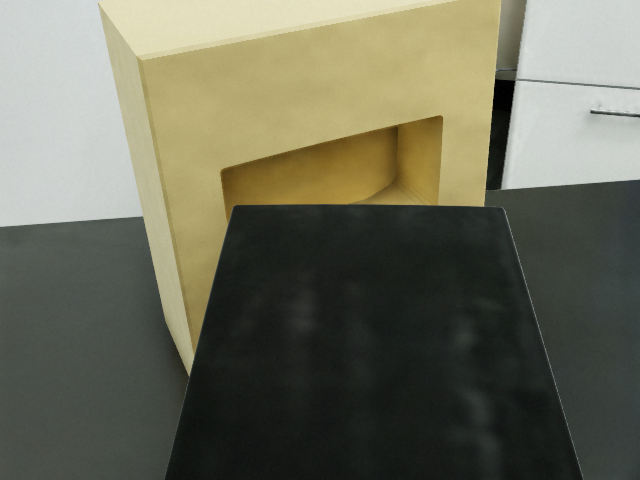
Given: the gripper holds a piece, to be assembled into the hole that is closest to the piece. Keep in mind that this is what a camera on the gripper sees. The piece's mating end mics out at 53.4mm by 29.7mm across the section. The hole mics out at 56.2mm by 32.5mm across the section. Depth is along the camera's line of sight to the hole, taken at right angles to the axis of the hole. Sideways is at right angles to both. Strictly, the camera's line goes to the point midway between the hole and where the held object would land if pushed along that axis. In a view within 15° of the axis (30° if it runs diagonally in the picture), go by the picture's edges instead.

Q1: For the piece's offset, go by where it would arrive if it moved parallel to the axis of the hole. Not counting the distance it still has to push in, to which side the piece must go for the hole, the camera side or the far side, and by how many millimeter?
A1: To the far side, 5 mm.

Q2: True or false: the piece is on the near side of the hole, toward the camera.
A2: True

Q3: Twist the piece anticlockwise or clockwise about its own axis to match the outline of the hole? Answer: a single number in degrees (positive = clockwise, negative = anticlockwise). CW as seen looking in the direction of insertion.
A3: -1

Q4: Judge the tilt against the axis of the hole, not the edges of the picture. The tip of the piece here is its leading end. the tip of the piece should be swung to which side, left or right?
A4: left

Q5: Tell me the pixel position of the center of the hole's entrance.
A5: (339, 200)

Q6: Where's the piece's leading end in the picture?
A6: (366, 262)

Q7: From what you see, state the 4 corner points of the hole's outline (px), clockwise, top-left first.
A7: (219, 167), (443, 113), (438, 226), (236, 287)

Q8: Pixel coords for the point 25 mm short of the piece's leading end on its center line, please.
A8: (366, 345)

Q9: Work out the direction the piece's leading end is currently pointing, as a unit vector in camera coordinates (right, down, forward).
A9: [0.05, -0.57, 0.82]

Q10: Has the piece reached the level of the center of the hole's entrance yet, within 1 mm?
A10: no

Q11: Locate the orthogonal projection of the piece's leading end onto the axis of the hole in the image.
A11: (395, 259)

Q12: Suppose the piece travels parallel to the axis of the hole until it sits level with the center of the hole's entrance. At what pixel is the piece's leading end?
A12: (313, 202)

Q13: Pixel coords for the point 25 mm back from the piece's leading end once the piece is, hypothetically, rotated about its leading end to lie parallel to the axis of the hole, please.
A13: (428, 333)

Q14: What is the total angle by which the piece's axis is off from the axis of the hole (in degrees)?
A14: 27°
